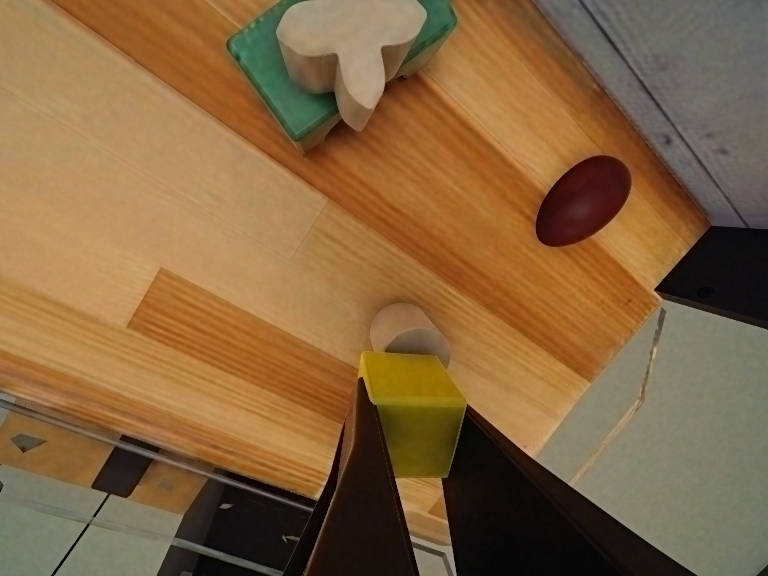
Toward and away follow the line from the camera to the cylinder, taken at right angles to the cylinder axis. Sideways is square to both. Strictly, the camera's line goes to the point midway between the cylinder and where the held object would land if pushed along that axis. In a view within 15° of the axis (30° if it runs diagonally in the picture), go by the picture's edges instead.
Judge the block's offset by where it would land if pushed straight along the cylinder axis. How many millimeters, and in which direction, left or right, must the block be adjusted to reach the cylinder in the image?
12.0 mm, right
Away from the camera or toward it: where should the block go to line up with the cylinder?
Toward it
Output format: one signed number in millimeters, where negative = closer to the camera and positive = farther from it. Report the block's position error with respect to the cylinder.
4.3
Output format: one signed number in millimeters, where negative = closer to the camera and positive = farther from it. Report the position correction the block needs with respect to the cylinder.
-4.3
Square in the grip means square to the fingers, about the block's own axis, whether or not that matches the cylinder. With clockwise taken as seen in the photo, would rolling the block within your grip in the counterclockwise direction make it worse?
Yes
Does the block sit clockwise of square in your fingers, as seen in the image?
No
